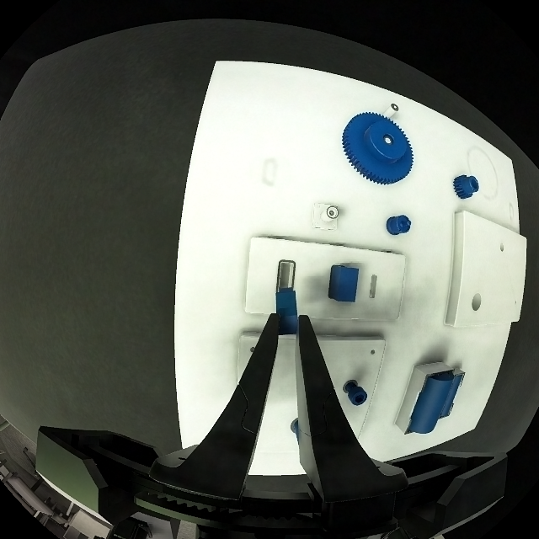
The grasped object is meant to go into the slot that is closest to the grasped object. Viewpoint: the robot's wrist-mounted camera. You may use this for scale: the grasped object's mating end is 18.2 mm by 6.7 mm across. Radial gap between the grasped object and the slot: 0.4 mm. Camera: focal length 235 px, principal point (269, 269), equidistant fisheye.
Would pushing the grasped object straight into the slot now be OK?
Not yet. Tilt the grasped object's back end 7° right and 12° up in the image, pivoting on its leading end. Twist it 12° clockwise, as seen from its back end. Shift the grasped object 2.3 mm right and 11.8 mm up in the image. Then push it straight in.
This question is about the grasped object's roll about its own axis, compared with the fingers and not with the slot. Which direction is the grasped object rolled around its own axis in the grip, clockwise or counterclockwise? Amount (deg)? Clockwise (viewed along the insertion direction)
10° counterclockwise
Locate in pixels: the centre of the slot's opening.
(285, 277)
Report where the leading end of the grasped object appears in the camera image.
(287, 303)
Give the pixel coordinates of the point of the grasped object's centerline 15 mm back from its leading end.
(287, 315)
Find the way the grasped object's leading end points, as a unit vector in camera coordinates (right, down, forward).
[0.07, -0.25, 0.96]
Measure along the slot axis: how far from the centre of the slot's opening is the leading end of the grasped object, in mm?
Unclear when looking along the axis: probably 13 to 29 mm. A side view would help.
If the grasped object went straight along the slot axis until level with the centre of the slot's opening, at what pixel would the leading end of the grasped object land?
(282, 296)
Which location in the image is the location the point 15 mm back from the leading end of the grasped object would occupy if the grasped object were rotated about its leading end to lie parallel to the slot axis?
(291, 309)
